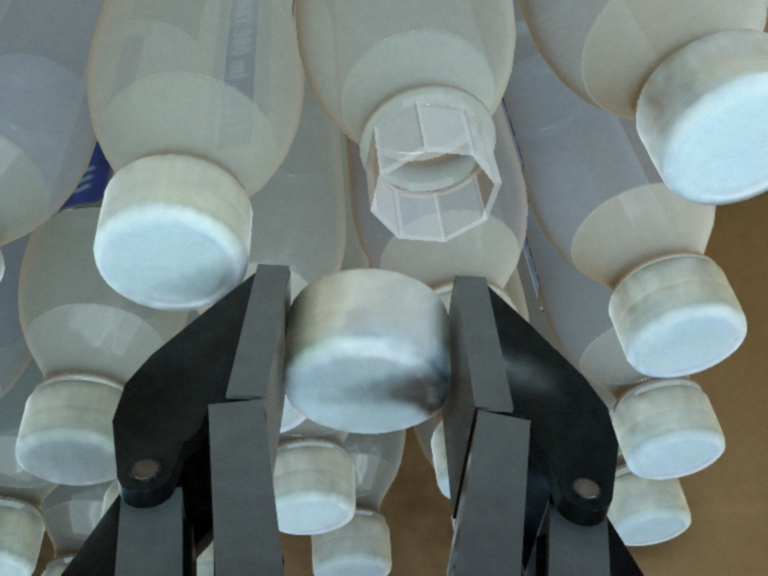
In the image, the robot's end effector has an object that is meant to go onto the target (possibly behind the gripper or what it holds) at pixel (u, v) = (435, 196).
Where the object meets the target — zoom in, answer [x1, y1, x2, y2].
[120, 0, 540, 420]
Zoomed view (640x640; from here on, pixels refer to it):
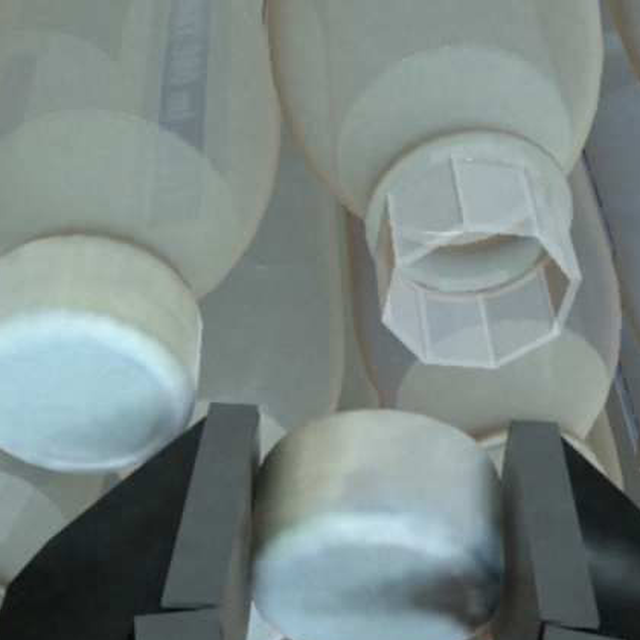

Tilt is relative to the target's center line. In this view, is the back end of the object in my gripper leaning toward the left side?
Yes

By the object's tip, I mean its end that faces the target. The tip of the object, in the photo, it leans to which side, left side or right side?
right

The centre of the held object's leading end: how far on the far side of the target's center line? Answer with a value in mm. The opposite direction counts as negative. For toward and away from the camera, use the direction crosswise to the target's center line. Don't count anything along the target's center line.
14.6

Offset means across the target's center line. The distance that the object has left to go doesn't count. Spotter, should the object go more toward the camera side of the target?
Yes
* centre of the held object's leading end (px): (379, 487)
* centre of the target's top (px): (481, 299)
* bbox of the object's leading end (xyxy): [257, 406, 501, 557]
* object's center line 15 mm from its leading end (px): (375, 582)
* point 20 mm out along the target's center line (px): (502, 410)
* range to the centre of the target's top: 15.2 cm
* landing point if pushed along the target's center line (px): (370, 391)
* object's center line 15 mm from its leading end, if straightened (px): (387, 582)
